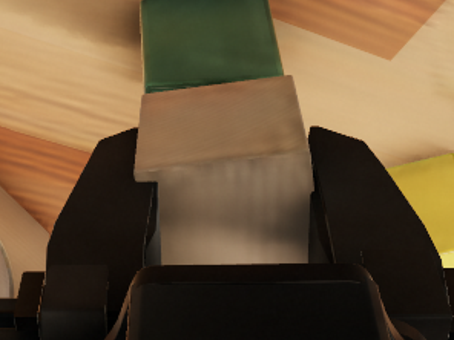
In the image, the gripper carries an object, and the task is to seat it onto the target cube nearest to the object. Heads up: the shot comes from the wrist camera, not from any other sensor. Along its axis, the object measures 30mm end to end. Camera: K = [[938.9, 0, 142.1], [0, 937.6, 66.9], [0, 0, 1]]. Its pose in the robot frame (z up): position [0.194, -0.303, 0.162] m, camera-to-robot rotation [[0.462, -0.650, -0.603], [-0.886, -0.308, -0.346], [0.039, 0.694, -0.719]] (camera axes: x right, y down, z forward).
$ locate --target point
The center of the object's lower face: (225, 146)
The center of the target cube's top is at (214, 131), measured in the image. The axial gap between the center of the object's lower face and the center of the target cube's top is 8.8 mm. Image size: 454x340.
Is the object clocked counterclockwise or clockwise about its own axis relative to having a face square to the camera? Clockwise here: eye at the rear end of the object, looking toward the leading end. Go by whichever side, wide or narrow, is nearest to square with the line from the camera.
counterclockwise

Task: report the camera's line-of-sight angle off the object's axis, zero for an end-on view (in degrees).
30°

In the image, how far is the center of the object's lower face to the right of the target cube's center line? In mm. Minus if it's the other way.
2.0

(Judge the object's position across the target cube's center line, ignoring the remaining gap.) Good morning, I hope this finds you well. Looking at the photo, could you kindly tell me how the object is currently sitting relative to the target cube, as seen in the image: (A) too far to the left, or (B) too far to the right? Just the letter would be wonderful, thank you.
B

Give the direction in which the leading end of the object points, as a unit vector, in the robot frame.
[-0.25, -0.22, -0.94]

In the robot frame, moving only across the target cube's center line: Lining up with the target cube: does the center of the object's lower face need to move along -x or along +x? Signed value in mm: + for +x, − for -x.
-5.0

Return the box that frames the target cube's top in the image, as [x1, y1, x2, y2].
[144, 78, 287, 178]

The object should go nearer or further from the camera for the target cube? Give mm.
Further, 4.8 mm.

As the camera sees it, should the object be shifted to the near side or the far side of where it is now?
the far side

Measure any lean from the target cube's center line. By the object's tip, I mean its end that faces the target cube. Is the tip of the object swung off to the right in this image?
Yes.

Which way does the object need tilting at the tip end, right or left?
Left

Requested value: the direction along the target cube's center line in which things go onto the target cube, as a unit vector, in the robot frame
[0.00, 0.00, -1.00]

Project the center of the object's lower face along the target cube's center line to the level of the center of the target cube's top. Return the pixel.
(221, 114)

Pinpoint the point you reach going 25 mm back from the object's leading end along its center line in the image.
(230, 216)

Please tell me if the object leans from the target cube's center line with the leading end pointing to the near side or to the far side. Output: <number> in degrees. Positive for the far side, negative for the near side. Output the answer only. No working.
19

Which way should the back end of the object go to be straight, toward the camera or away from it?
Away from the camera, by 19°.

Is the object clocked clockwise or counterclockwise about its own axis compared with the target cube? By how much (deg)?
counterclockwise, 8°

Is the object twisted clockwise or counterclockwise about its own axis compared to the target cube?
counterclockwise

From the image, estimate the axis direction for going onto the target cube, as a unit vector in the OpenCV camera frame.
[-0.04, -0.69, 0.72]

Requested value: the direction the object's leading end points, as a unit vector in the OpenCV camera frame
[0.05, -0.42, 0.91]

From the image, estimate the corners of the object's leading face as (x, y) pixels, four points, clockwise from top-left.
(141, 92), (292, 72), (306, 198), (164, 214)

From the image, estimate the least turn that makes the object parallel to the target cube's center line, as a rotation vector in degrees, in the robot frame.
[13, -15, 0]
